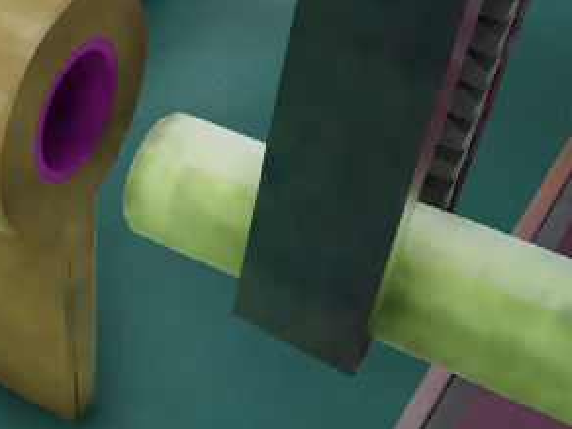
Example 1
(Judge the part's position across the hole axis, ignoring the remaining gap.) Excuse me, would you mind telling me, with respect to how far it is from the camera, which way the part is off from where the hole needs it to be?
Too far from the camera

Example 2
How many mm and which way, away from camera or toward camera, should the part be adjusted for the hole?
2 mm toward the camera.

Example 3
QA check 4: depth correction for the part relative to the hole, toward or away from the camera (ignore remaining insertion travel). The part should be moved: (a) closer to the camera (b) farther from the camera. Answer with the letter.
a

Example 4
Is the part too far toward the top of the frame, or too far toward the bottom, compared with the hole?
Too far toward the bottom

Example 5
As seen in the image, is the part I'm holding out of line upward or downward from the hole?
downward
